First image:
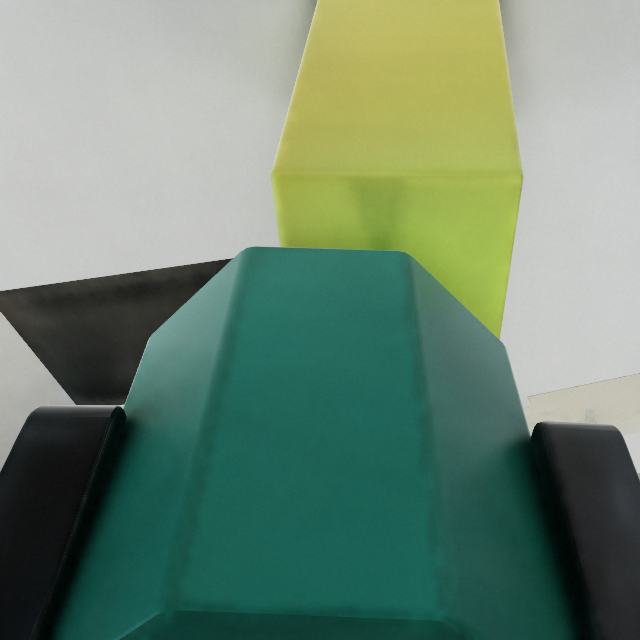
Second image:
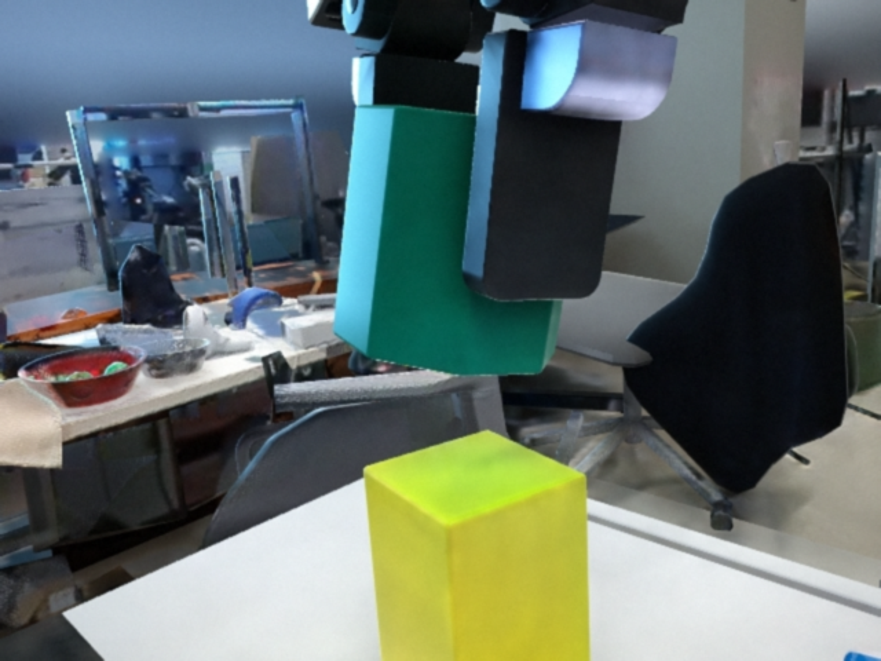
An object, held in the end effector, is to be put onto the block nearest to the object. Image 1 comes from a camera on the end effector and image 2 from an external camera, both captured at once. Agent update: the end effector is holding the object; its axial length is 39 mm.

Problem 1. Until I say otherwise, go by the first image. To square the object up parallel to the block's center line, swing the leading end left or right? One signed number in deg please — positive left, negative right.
-4

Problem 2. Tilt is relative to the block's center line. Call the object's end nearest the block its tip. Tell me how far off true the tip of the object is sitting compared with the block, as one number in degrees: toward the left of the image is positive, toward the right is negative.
4°

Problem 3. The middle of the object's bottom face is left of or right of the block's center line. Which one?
left

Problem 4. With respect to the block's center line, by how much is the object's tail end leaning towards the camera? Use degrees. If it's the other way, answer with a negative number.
+10
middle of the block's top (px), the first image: (393,269)
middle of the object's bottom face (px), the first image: (328,396)
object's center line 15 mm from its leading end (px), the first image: (324,501)
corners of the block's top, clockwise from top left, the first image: (266,173), (527,174), (500,350), (290,343)
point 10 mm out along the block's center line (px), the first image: (390,324)
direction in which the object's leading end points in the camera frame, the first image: [0.03, -0.58, 0.82]
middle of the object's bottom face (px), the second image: (446,345)
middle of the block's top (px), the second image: (470,469)
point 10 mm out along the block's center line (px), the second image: (467,416)
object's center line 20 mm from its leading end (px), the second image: (461,235)
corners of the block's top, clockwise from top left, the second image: (359,465), (488,427), (590,473), (447,525)
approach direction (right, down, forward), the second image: [0.07, 0.97, 0.23]
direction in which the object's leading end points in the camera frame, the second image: [-0.13, 0.97, 0.21]
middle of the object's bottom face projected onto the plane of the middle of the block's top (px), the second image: (453,458)
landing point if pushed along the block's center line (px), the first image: (345,266)
